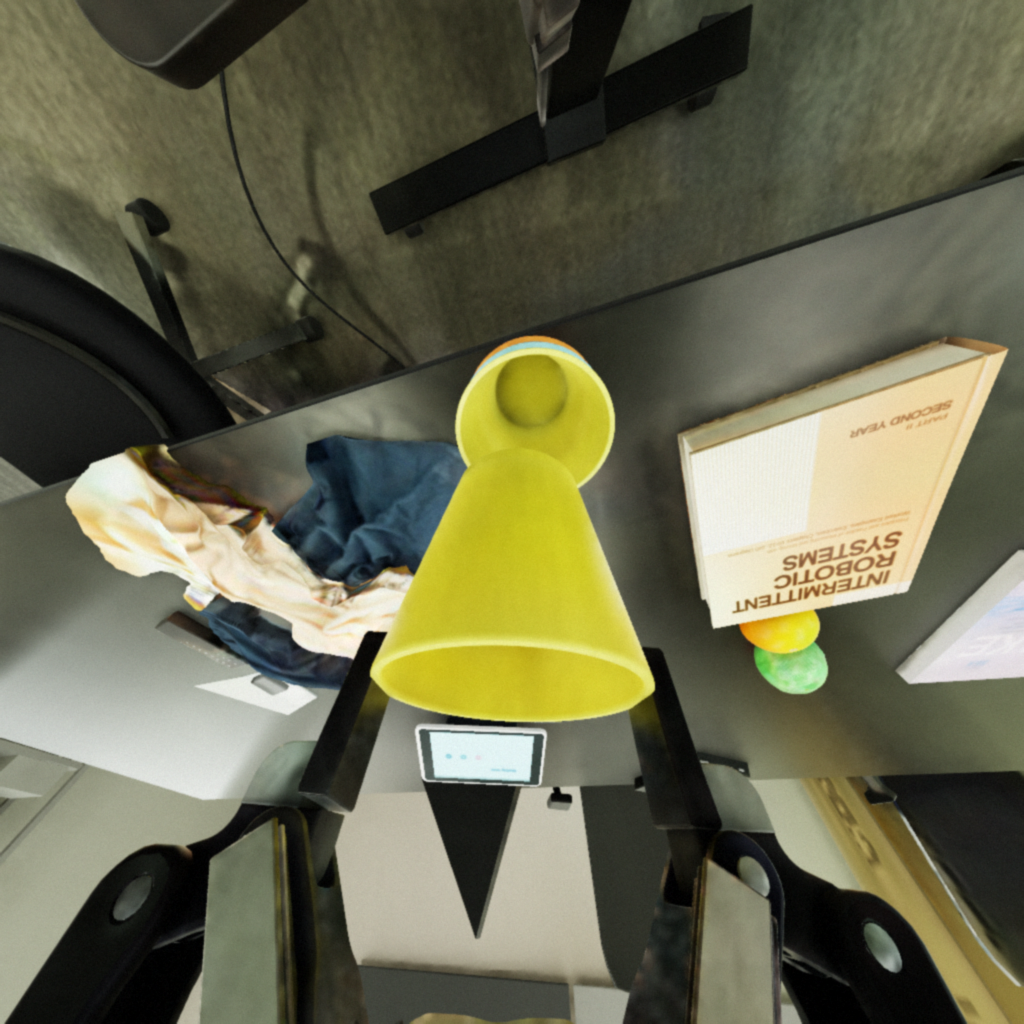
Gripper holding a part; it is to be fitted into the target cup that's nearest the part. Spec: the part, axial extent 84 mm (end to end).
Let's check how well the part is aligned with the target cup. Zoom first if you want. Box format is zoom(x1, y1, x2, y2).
zoom(300, 270, 840, 810)
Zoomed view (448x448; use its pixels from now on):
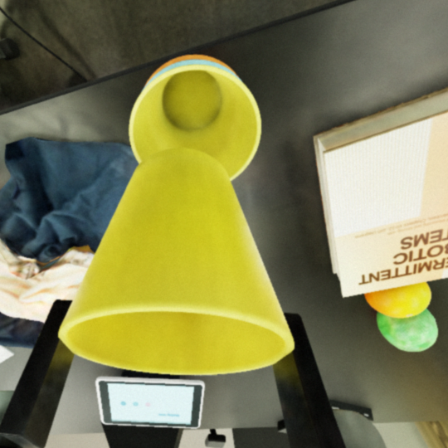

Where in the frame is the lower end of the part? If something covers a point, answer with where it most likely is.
(180, 186)

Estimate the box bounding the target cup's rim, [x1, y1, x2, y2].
[132, 70, 255, 188]

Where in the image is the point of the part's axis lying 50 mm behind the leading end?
(177, 264)

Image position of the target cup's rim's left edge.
(133, 139)

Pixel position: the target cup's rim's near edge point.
(195, 69)

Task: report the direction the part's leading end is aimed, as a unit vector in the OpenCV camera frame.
[0.04, -0.72, 0.69]

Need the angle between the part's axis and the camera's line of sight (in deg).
43 deg

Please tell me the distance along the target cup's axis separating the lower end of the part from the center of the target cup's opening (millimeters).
22.9 mm

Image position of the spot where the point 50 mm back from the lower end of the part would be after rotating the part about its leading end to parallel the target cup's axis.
(178, 252)

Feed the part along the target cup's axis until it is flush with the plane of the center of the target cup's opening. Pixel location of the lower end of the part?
(181, 167)

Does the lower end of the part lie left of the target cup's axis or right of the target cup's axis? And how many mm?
left, 8.3 mm

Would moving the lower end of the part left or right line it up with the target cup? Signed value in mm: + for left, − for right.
-8.3

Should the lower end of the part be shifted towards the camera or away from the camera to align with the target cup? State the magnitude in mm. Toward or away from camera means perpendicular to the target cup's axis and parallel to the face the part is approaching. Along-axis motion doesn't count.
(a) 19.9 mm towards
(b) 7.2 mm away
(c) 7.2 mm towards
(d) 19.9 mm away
a

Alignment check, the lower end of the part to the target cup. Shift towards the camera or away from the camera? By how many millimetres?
towards, 19.9 mm

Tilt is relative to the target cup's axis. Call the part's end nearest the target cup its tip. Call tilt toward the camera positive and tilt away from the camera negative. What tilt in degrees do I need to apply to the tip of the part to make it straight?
-10°

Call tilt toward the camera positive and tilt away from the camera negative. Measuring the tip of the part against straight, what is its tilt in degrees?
+10°
